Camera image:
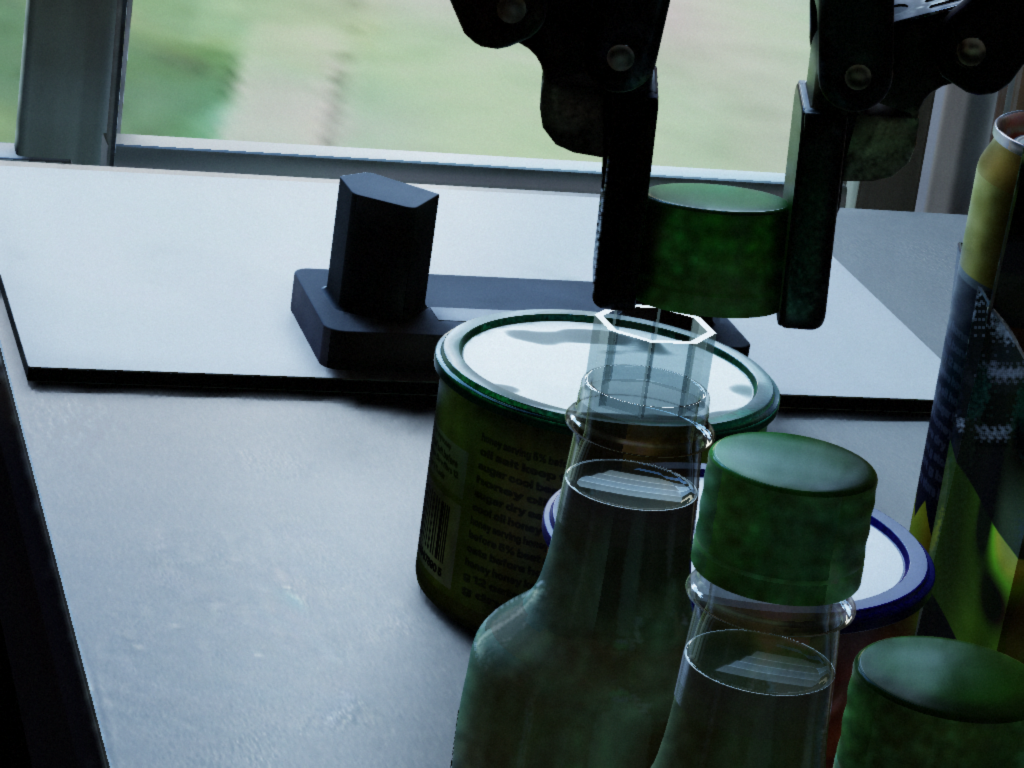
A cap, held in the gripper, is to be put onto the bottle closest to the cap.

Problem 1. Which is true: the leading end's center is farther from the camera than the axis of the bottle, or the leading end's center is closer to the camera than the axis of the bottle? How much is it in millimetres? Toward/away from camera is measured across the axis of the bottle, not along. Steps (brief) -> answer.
Leading end at x=707, y=300, bottle at x=655, y=323
Gap along the axis ≈ 4.5 mm
Pushed straight on, it lands at x=703, y=325
Its miss has a component of 5.9 px farther from the camera
Scale that way ≈ 1.83 px/mm
Offset = 5.9 / 1.83 = 3.2 mm
Final answer: Farther, 3.2 mm
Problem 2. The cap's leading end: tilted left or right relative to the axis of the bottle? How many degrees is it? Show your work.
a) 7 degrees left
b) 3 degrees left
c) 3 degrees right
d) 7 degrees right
Leading end at x=707, y=300
10 mm back along its center line: x=712, y=242
If it were straight, that would be at x=716, y=244
The difference has a component of 3.5 px left
At about 5.97 px/mm, that's 3.5 / 5.97 = 0.6 mm
Its top leans asin(0.6 / 10) = 3° that way, so its leading end points right
Final answer: c
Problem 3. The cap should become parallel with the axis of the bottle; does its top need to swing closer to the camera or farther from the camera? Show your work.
If it were straight, the cap would be seen about 73° from end-on
It's seen about 78° from end-on
Its top leans 78 - 73 = 5° farther from the camera, so its leading end points closer to the camera
Final answer: Closer
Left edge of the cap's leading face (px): x=631, y=293
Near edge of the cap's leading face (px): x=704, y=317
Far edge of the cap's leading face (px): x=709, y=284
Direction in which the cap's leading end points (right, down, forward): [-0.08, 0.97, 0.24]
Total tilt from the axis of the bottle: 6 degrees
